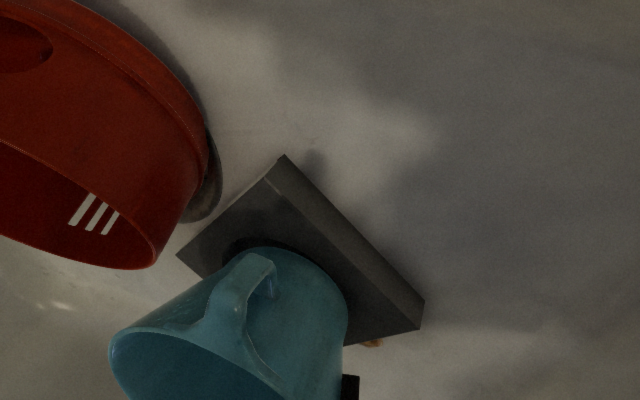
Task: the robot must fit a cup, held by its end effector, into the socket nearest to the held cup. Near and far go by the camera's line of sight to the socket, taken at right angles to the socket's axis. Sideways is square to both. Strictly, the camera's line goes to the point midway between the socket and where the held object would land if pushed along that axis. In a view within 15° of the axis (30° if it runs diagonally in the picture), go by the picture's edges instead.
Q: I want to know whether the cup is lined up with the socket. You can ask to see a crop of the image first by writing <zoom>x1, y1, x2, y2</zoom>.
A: <zoom>130, 100, 430, 400</zoom>
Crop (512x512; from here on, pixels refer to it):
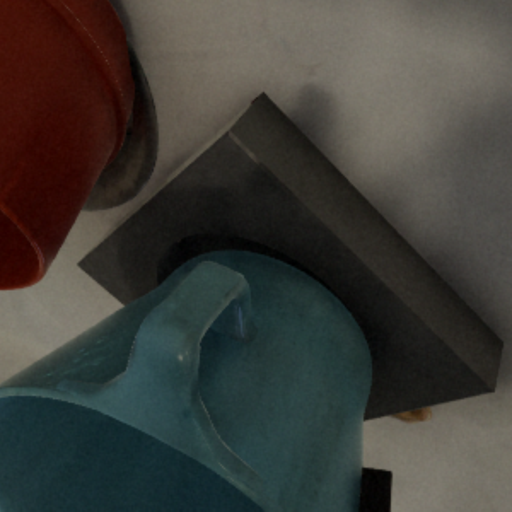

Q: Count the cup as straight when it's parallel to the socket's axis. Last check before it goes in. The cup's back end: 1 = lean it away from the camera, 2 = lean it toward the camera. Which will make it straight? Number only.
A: 1

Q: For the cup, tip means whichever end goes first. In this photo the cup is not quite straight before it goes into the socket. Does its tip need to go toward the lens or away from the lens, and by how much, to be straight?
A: Toward the lens, 6°

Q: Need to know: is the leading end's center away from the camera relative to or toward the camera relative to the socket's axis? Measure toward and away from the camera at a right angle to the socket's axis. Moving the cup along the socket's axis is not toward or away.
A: Toward

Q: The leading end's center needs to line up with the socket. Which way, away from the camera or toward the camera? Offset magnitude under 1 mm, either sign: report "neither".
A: Away

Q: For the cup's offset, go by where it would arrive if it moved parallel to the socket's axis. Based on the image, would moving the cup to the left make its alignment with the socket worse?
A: No

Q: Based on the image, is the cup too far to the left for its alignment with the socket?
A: No

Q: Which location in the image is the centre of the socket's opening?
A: [257, 321]

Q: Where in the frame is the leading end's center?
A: [268, 334]

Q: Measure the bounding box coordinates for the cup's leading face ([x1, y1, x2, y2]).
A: [174, 246, 372, 410]

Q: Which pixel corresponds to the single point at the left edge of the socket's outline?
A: [157, 264]

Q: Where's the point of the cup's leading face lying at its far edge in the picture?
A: [237, 387]

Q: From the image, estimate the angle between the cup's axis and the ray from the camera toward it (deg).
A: 53°

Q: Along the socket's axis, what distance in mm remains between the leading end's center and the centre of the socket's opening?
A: 4.3 mm

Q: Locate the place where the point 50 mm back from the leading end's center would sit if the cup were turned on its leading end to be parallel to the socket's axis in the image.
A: [181, 493]

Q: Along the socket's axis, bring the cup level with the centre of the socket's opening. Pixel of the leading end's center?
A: [274, 324]
